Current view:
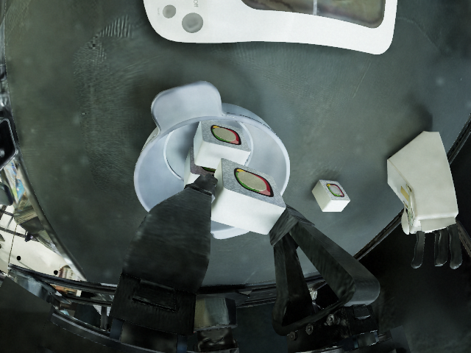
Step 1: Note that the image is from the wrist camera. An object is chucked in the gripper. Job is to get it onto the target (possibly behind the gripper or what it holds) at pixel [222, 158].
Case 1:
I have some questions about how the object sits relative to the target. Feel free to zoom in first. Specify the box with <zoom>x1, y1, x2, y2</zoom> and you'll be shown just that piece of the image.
<zoom>160, 110, 330, 280</zoom>
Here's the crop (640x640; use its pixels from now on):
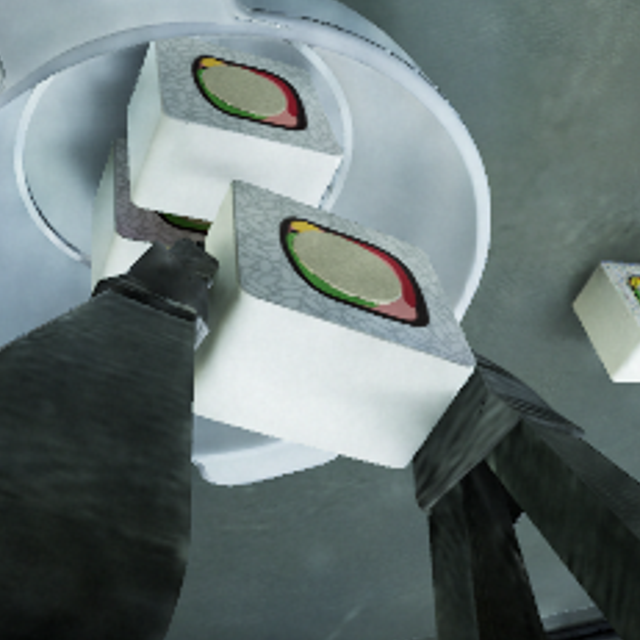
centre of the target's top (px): [237, 182]
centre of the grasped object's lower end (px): [278, 262]
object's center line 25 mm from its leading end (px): [289, 333]
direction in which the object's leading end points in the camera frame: [-0.09, -0.48, 0.87]
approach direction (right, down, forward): [-0.18, -0.67, 0.72]
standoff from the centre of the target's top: 7.2 mm
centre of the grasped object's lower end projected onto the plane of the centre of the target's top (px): [272, 238]
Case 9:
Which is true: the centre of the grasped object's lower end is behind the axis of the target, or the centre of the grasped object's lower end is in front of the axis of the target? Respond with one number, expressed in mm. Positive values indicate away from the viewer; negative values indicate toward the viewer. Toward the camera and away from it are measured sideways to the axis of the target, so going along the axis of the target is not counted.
16.7
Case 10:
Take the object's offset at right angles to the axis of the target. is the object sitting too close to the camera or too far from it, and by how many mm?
too far from the camera, 16.7 mm
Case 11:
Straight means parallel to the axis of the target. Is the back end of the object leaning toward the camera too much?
Yes
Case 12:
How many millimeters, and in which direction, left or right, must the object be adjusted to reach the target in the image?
4.1 mm, left
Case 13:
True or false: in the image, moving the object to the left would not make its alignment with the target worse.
True
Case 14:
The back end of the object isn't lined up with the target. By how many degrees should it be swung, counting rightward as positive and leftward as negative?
+3.1°
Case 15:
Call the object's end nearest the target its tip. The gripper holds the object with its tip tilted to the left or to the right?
The tip is tilted to the right.
